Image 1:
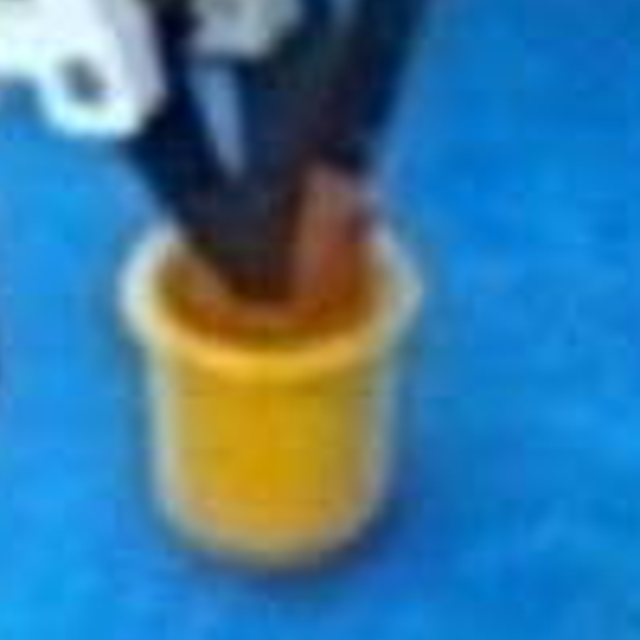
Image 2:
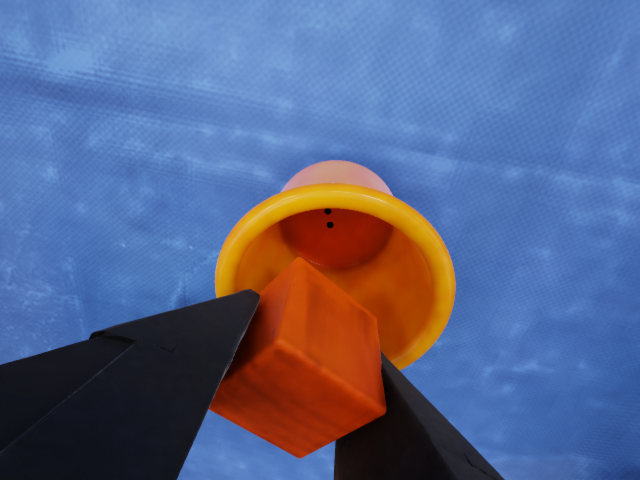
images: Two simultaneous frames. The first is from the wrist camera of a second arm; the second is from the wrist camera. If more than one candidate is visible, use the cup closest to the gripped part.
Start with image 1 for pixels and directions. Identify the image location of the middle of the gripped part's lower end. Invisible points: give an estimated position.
(286, 295)

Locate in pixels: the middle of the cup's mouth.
(272, 281)

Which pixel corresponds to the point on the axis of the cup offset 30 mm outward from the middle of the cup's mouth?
(271, 163)

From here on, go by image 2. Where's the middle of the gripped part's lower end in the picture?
(306, 313)

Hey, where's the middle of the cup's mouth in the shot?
(333, 303)

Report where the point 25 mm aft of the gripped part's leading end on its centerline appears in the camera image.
(290, 409)

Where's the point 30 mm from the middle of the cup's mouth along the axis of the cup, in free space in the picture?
(327, 416)

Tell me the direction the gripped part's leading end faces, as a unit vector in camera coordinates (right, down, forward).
[0.07, -0.49, 0.87]

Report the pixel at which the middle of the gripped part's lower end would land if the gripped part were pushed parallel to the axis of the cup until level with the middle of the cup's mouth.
(306, 310)

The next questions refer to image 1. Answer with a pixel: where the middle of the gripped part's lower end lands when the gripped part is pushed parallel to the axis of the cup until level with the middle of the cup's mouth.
(286, 300)

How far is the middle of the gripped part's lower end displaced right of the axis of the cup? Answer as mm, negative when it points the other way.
2.9

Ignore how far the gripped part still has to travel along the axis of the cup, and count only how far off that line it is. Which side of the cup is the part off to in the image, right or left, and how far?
Right, 2.9 mm

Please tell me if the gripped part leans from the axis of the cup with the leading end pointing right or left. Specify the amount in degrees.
Left, 4°

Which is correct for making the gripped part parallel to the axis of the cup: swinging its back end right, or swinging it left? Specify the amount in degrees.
Left, 4°

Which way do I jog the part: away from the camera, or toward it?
away

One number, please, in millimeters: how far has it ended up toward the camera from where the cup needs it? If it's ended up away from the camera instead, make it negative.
+6.6 mm

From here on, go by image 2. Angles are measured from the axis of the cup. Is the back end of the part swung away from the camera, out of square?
Yes

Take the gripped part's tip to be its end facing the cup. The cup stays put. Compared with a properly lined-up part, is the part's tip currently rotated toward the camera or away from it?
The tip is rotated 4° toward the camera.
